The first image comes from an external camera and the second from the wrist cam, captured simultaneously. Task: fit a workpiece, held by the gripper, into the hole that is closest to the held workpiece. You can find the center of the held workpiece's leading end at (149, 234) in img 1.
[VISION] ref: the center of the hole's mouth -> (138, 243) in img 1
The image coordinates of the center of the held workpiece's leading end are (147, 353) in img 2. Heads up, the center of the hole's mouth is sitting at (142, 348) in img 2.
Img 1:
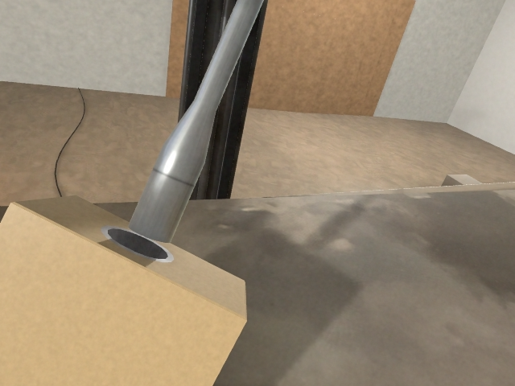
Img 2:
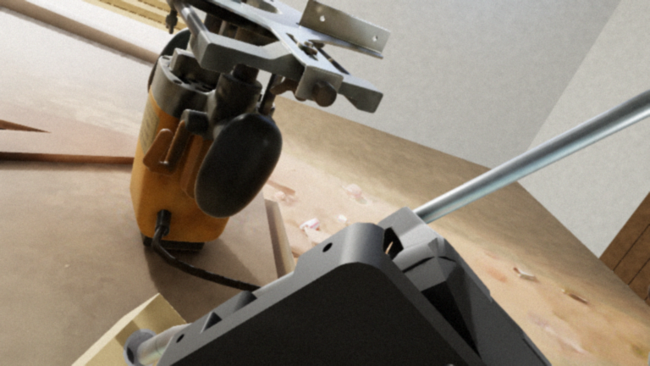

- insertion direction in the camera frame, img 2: [-0.66, 0.44, 0.61]
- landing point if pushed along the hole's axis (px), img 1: (144, 243)
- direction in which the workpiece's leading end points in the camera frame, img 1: [-0.37, 0.93, -0.02]

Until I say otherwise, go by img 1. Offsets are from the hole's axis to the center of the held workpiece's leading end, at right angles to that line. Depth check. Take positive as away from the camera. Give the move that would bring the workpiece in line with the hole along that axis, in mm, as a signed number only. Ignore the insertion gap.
-3.0

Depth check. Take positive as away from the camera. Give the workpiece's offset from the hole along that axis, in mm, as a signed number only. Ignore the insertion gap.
+3.0
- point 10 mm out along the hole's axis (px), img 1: (152, 216)
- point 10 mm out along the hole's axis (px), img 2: (150, 344)

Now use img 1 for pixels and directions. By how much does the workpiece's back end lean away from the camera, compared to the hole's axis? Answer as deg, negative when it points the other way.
3

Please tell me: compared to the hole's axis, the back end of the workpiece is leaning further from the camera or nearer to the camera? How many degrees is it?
3° further
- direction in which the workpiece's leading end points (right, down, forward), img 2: [-0.73, 0.46, 0.52]
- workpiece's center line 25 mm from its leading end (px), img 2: (170, 340)
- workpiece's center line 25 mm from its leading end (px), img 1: (176, 166)
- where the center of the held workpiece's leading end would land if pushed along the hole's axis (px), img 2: (144, 354)

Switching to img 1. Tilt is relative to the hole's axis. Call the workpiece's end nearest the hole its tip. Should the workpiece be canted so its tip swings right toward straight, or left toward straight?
Left

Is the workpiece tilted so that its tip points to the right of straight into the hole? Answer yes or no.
yes
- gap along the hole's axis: 3.4 mm

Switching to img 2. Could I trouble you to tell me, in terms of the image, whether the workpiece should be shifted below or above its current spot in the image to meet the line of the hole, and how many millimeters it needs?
Above, 3.5 mm

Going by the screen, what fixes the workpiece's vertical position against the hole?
Bring it higher
